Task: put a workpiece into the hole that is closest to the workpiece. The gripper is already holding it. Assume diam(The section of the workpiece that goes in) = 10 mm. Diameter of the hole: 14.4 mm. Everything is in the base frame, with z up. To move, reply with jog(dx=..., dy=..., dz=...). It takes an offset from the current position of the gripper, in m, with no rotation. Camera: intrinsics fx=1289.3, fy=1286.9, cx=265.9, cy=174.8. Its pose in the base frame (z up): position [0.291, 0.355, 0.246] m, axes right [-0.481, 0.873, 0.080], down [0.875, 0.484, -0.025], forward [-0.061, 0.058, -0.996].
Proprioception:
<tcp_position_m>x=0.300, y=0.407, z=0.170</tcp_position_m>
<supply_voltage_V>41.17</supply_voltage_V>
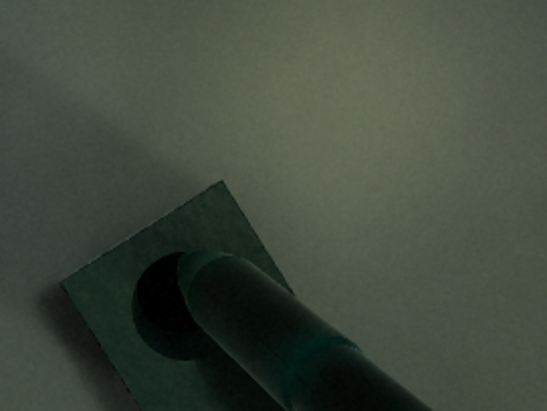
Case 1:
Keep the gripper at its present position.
jog(dx=0.000, dy=0.000, dz=0.000)
